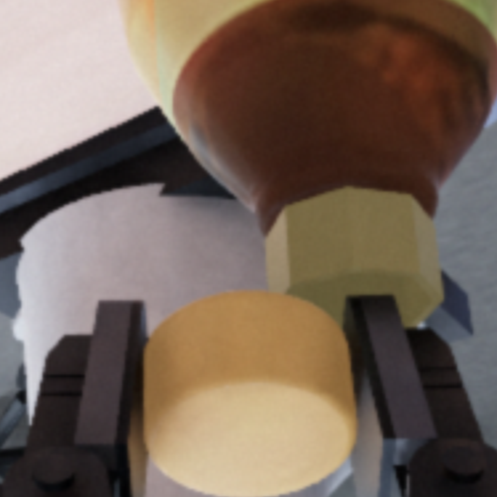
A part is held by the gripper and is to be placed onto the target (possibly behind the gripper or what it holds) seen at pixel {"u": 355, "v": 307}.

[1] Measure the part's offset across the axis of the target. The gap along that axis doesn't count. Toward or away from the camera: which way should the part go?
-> Toward the camera
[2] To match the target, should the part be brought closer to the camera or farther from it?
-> Closer
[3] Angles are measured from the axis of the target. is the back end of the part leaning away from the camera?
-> no
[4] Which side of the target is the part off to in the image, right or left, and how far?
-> Left, 17 mm
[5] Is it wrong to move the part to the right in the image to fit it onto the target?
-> No
